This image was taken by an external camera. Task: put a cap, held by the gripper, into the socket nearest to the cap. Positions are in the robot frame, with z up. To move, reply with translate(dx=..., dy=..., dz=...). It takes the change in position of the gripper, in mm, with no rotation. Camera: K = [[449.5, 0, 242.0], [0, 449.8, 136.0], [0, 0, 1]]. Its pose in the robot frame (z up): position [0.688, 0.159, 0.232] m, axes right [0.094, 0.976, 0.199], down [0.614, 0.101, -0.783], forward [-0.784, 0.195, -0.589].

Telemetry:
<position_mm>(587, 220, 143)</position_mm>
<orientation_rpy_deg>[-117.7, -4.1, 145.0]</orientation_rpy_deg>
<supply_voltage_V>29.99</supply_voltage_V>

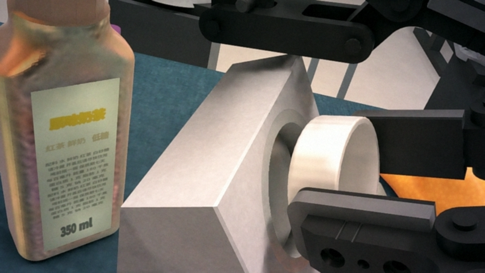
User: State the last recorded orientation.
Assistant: [-117.7, -4.1, 145.0]
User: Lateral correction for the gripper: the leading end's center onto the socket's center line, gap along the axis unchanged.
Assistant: translate(dx=3, dy=0, dz=-2)
